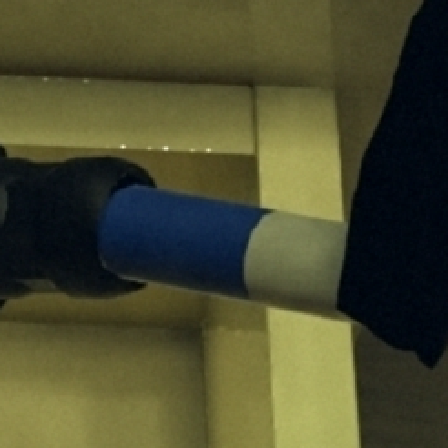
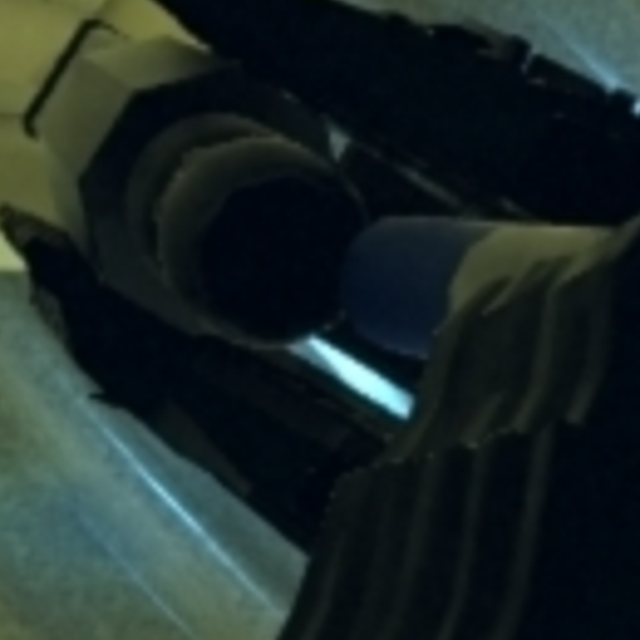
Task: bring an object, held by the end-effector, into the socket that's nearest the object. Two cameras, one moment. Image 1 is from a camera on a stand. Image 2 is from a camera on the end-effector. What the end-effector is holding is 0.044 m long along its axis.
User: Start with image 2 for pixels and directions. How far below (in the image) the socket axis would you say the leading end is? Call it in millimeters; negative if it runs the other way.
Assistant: 1.7
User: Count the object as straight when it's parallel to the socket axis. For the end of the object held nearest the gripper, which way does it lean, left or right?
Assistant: right
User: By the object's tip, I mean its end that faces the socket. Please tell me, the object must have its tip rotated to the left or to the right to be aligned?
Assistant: To the right.
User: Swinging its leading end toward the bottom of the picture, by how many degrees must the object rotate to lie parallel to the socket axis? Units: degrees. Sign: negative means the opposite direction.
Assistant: -8
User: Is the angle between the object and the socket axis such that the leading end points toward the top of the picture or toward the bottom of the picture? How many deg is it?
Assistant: 8° down
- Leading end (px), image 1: (118, 229)
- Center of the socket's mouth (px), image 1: (134, 228)
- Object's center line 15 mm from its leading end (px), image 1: (251, 254)
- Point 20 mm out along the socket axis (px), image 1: (318, 227)
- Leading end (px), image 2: (394, 281)
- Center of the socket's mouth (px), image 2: (280, 254)
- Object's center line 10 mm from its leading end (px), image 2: (464, 293)
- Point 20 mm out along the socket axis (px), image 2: (376, 330)
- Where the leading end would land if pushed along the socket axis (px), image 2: (383, 273)
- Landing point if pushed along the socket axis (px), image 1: (97, 229)
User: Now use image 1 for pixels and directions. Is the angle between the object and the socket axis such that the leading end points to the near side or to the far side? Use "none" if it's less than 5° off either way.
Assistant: none
